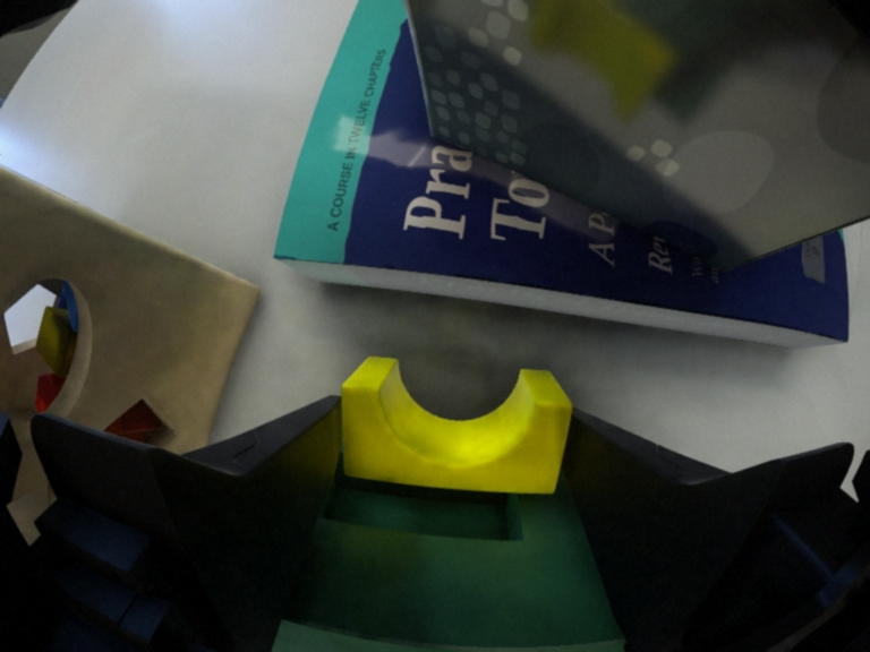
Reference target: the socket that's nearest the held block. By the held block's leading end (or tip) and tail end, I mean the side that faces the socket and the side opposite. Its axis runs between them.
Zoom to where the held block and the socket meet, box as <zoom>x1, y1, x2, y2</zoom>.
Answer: <zoom>190, 172, 670, 652</zoom>
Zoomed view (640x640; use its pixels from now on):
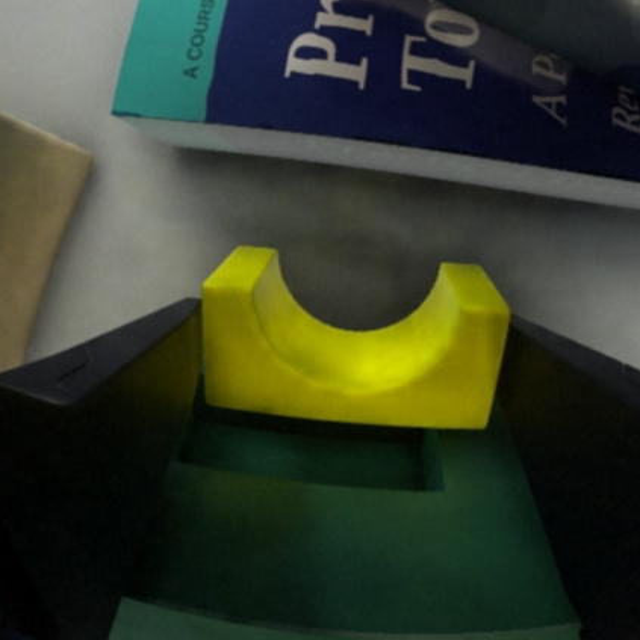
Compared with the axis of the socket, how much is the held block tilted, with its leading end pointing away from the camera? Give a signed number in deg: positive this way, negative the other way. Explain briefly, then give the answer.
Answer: Leading end at (348, 388)
20 mm back along its center line: (355, 310)
If it were straight, that would be at (355, 315)
The difference has a component of 5.3 px away from the camera
At about 2.26 px/mm, that's 5.3 / 2.26 = 2.3 mm
Its tail end leans asin(2.3 / 20) = 7° that way, so its leading end points toward the camera
Final answer: -7
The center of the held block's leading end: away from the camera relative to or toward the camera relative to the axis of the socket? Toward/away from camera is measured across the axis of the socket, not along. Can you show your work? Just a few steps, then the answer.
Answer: Leading end at (348, 388), socket at (300, 429)
Gap along the axis ≈ 5.6 mm
Pushed straight in, it lands at (346, 406)
Its miss has a component of 26.3 px away from the camera
Scale that way ≈ 2.79 px/mm
Offset = 26.3 / 2.79 = 9.4 mm
Final answer: away
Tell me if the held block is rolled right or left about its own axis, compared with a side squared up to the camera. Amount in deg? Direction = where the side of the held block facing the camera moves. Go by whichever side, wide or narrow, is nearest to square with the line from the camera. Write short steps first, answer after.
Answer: Across its leading end, its midline runs from (222, 374) to (474, 395)
Square to the camera, that would run from (222, 374) to (474, 395)
So it's rolled about 0°
Final answer: 0 degrees
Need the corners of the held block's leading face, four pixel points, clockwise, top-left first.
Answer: (237, 347), (464, 366), (486, 431), (203, 406)
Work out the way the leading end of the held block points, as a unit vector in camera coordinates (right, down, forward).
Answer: [-0.06, 0.98, 0.19]
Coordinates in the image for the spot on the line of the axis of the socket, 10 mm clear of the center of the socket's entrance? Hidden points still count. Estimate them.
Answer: (301, 395)
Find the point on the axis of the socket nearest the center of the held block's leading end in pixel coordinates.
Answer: (301, 411)
